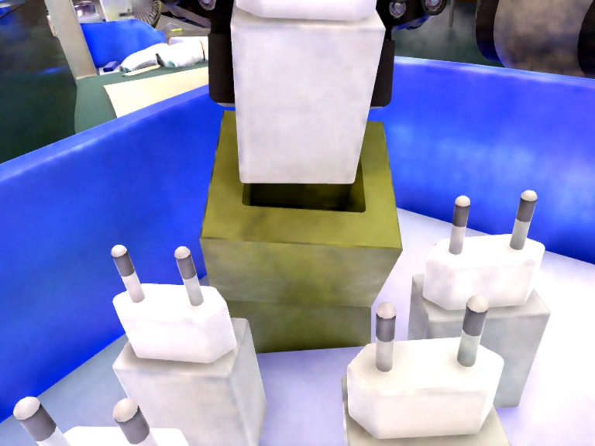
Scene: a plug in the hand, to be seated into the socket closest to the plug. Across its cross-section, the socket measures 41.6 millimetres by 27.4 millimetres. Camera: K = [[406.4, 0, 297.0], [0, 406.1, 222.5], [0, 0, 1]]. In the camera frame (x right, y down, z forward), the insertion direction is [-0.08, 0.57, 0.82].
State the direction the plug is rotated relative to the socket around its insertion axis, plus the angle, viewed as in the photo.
counterclockwise, 4°
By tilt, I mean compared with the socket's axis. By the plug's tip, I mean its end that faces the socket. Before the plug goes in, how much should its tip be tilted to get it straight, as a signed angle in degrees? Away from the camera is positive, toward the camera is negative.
+9°
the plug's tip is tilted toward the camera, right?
yes
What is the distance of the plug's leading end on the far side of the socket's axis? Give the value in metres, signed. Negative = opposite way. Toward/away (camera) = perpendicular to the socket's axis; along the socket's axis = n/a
0.001
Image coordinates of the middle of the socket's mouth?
[304, 178]
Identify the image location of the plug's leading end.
[296, 162]
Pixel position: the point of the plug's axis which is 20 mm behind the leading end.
[299, 110]
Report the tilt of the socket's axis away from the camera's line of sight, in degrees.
42
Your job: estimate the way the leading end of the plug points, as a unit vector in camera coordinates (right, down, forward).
[-0.06, 0.69, 0.72]
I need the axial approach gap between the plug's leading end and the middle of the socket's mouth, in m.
0.006
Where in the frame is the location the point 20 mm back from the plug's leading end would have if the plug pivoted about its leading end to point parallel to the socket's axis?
[300, 116]
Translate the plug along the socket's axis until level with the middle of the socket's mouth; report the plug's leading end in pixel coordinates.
[294, 175]
